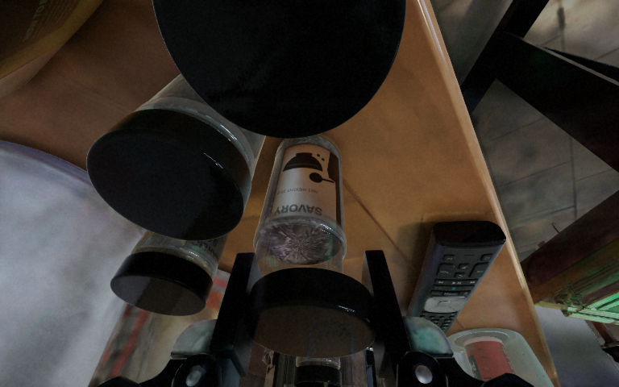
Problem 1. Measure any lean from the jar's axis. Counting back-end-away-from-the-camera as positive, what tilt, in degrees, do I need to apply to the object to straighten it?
2.7 degrees
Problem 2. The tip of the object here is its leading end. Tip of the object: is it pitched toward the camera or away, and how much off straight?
Away, 2.7°
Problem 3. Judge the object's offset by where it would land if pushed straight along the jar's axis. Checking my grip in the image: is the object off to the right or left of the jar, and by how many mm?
Right, 6 mm
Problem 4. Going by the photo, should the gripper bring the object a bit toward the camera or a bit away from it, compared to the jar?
A bit away from the camera, 7 mm.
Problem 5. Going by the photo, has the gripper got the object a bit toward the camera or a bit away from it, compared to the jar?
A bit toward the camera, 7 mm.
